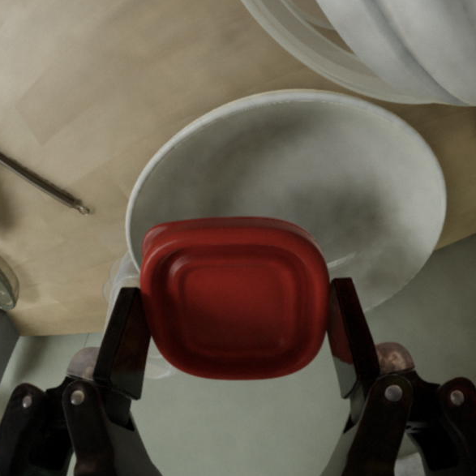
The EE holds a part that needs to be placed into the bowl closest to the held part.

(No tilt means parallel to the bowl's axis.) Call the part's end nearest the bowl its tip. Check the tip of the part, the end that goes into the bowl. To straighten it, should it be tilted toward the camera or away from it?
Toward the camera
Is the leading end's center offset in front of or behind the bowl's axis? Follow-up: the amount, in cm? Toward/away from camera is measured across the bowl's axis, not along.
0.41 cm in front
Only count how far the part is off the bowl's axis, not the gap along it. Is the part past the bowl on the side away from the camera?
No
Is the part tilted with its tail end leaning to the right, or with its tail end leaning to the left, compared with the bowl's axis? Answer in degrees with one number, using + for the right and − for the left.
+1.0
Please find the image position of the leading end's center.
(232, 299)
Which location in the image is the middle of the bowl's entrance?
(294, 263)
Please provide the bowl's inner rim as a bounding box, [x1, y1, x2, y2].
[132, 102, 441, 333]
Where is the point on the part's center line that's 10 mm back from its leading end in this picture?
(231, 314)
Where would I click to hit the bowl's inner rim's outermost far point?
(288, 332)
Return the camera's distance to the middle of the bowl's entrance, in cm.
12.1 cm
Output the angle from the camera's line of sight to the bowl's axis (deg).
51.1
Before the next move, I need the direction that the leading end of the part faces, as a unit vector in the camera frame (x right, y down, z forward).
[0.01, -0.24, 0.97]
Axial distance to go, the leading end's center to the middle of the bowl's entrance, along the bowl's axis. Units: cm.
1.95 cm
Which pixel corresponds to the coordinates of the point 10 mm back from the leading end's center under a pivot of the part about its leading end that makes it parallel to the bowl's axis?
(232, 323)
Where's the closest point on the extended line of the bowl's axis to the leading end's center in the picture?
(299, 301)
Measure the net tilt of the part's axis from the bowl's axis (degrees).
25.9
